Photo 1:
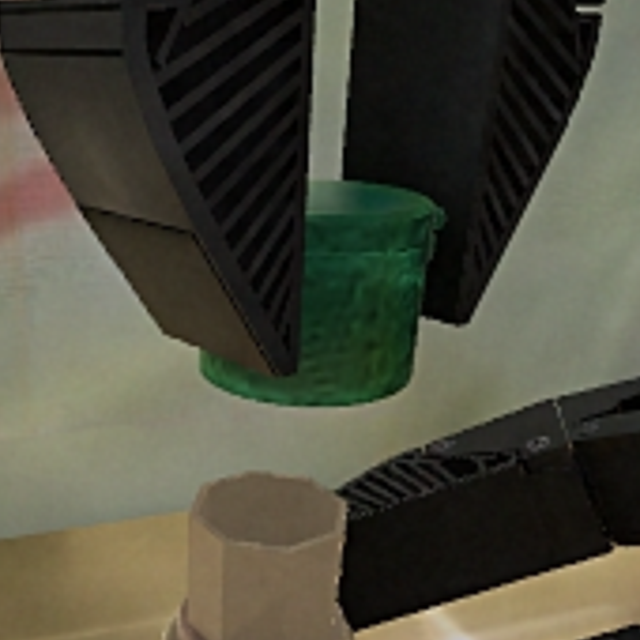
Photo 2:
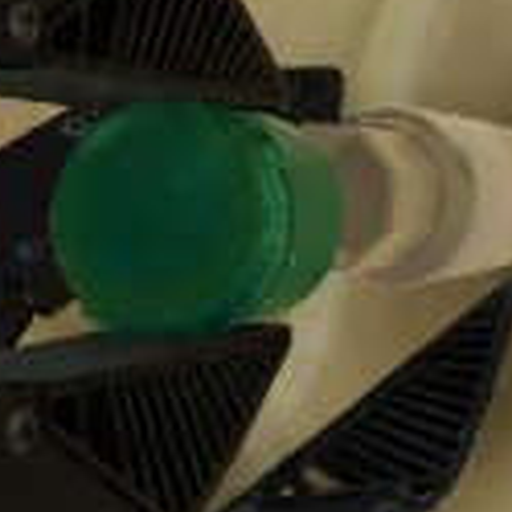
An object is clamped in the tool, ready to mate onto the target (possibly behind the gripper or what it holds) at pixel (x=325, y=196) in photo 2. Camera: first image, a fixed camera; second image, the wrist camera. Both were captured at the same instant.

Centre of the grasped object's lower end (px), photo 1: (304, 368)
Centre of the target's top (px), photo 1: (270, 508)
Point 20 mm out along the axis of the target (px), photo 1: (277, 400)
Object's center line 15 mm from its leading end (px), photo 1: (310, 272)
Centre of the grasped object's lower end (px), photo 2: (245, 216)
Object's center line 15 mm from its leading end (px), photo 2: (199, 218)
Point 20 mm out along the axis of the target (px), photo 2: (274, 196)
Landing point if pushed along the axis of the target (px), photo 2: (313, 214)
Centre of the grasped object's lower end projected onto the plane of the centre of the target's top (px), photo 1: (292, 508)
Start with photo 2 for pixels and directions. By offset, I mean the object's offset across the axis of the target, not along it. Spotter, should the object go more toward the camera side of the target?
Yes
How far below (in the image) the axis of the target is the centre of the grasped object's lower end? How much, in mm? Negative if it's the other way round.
3.2
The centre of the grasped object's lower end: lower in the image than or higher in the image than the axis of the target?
Lower
